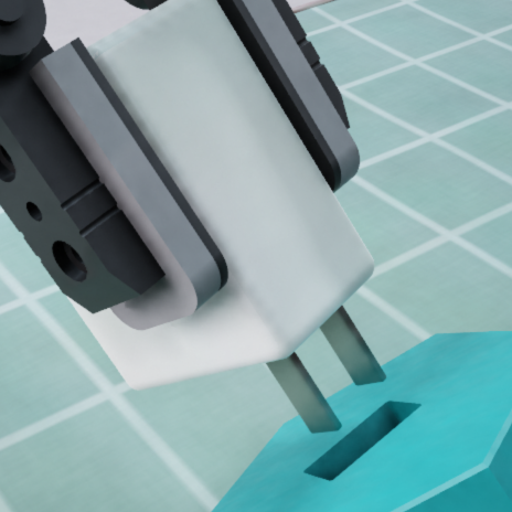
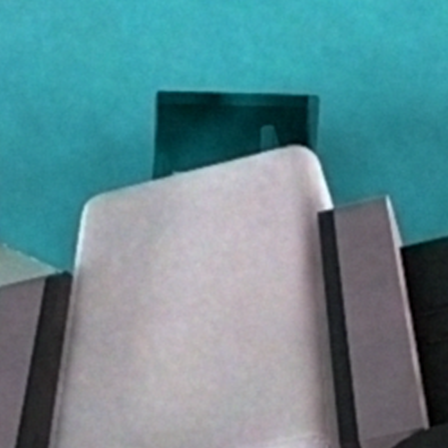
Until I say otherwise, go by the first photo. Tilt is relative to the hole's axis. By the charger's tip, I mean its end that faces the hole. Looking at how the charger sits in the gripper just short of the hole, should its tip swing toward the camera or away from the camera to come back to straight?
Its tip should swing 3° toward the camera.
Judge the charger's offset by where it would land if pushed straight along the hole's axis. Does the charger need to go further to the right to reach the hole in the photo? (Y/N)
N
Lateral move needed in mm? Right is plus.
-1.5 mm
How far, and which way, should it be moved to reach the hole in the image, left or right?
1.5 mm left
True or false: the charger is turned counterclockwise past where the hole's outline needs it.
True
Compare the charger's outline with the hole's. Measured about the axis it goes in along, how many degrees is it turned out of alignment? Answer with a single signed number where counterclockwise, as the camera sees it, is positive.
+19 degrees
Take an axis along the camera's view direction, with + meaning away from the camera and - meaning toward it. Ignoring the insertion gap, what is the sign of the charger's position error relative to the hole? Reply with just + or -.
+
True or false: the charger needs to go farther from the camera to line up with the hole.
False
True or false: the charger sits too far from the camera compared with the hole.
True
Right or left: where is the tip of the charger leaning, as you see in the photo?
left
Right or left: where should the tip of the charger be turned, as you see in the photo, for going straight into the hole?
right
